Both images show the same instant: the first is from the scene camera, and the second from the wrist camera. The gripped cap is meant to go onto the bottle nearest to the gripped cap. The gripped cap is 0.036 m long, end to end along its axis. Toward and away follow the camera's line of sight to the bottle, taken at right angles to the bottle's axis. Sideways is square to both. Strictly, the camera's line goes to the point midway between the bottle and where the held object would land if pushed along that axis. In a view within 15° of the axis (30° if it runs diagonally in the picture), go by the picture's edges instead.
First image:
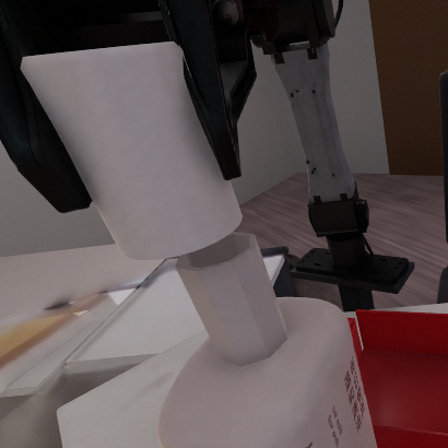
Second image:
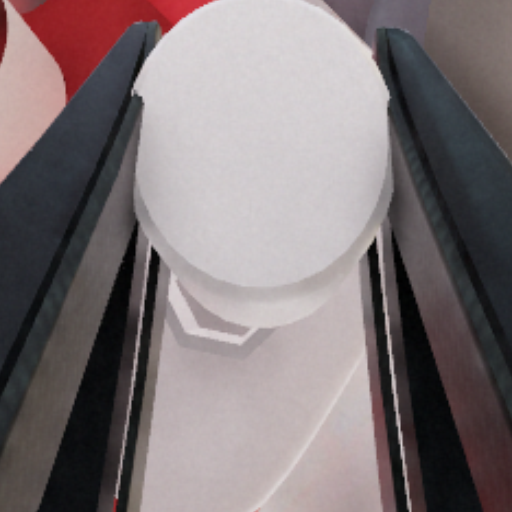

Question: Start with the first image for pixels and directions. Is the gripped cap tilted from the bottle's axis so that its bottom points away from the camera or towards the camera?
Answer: Away
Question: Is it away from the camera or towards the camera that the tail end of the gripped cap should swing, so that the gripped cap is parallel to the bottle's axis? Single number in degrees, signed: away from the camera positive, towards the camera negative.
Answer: 3
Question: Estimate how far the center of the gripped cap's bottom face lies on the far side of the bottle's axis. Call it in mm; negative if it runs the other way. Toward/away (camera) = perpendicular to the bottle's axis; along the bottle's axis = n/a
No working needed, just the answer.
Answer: -5.6
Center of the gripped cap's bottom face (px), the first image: (184, 229)
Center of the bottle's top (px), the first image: (217, 249)
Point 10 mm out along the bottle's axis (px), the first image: (202, 214)
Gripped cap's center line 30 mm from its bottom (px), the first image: (121, 86)
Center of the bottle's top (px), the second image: (225, 255)
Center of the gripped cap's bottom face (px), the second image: (261, 193)
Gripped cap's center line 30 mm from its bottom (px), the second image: (260, 142)
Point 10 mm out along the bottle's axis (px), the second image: (223, 251)
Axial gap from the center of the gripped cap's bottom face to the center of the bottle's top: 9.7 mm
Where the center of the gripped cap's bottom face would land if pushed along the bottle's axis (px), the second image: (260, 201)
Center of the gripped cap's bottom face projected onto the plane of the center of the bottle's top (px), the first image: (200, 265)
